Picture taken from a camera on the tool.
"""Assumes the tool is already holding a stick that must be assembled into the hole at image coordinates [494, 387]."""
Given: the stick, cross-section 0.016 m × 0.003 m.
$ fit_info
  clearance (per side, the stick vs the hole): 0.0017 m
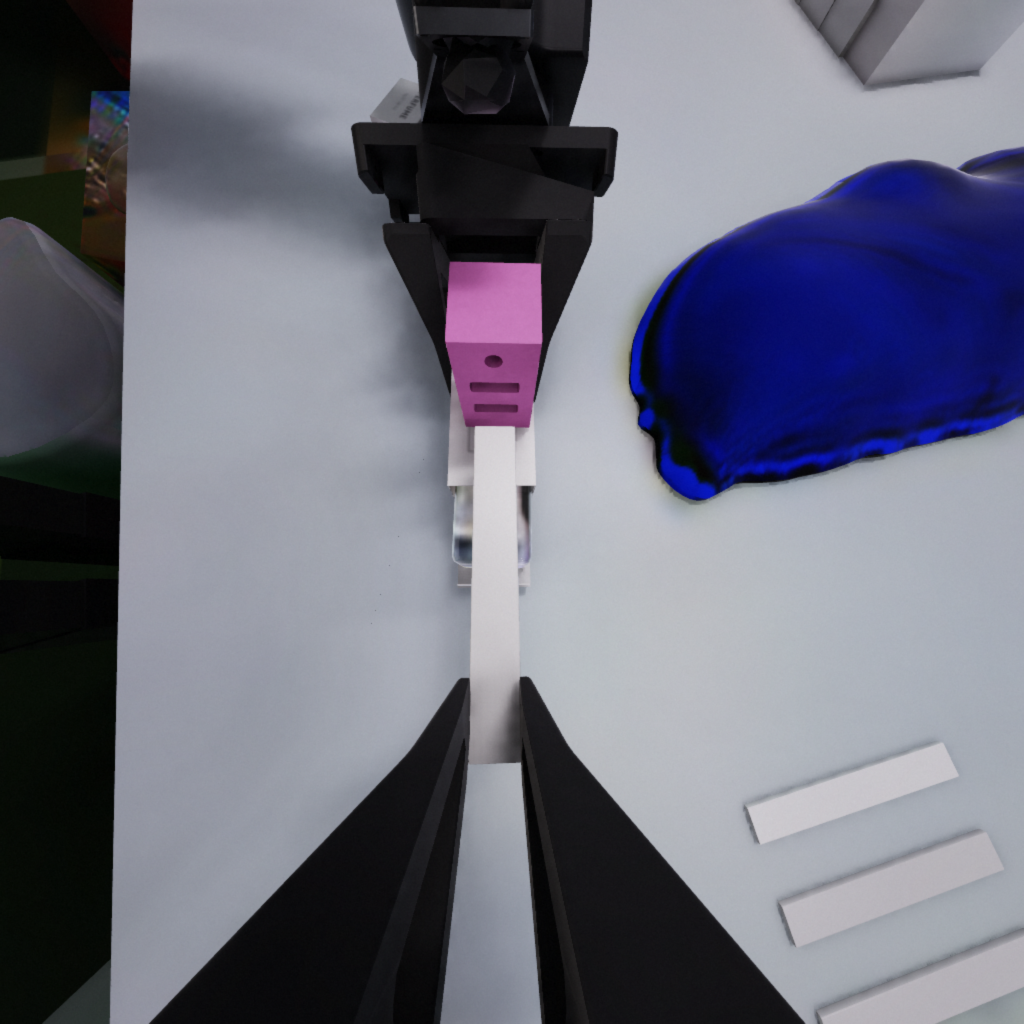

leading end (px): [494, 427]
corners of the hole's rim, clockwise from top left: [469, 382], [520, 383], [519, 392], [470, 392]
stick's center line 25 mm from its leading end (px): [495, 486]
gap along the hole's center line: 14.2 mm
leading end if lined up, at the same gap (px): [494, 420]
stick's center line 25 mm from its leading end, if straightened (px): [493, 488]
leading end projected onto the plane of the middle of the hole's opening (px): [495, 395]

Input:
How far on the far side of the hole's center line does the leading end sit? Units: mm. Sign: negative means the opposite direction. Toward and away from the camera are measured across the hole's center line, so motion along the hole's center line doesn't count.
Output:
5.6

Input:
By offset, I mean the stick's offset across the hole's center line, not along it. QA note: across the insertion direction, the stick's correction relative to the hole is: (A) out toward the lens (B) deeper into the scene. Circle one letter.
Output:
A

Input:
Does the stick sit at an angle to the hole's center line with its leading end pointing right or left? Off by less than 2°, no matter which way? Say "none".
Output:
none

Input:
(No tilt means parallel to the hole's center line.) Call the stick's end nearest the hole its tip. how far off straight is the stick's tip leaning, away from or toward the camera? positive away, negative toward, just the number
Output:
+4°
